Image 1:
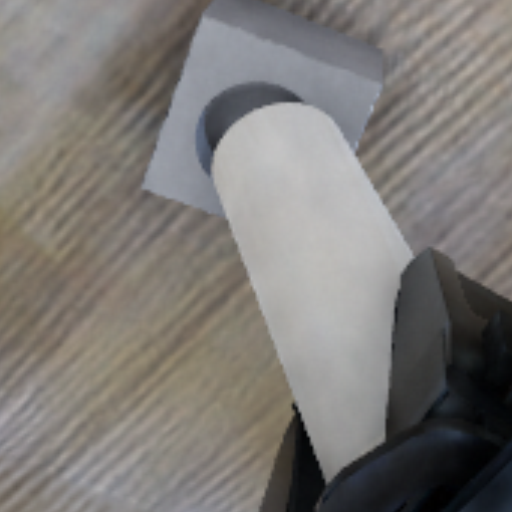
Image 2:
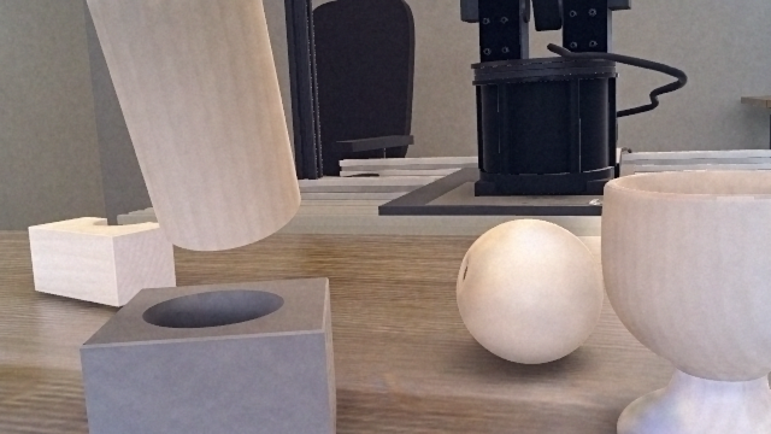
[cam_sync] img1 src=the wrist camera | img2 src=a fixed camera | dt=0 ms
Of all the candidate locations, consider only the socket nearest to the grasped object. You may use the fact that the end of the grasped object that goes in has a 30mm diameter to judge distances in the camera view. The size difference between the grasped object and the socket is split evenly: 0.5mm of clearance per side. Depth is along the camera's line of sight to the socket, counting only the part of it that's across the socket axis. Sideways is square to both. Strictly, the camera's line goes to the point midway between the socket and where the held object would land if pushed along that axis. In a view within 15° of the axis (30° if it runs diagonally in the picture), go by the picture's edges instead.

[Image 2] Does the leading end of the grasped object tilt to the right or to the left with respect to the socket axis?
right
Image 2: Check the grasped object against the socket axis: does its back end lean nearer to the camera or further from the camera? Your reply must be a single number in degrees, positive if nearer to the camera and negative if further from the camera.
22.7
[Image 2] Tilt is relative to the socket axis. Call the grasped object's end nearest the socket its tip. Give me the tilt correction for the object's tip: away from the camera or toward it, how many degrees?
Toward the camera, 22.7°
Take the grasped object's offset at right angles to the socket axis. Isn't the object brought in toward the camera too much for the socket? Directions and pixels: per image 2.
Yes
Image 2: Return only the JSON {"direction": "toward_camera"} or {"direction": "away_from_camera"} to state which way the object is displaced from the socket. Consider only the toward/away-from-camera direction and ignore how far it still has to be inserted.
{"direction": "toward_camera"}
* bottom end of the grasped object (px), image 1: x=279, y=160
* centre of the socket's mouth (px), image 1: x=259, y=142
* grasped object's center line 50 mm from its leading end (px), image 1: x=348, y=305
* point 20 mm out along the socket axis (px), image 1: x=248, y=172
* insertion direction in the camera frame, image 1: [-0.04, -0.32, 0.95]
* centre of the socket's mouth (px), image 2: x=214, y=307
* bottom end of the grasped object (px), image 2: x=231, y=209
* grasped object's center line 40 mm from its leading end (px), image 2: x=183, y=28
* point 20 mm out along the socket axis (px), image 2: x=206, y=219
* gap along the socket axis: 22.5 mm
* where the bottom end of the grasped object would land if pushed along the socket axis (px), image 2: x=239, y=312
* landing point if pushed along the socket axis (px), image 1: x=289, y=128
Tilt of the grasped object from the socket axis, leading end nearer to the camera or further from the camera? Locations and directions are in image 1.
nearer
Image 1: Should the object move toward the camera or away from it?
away
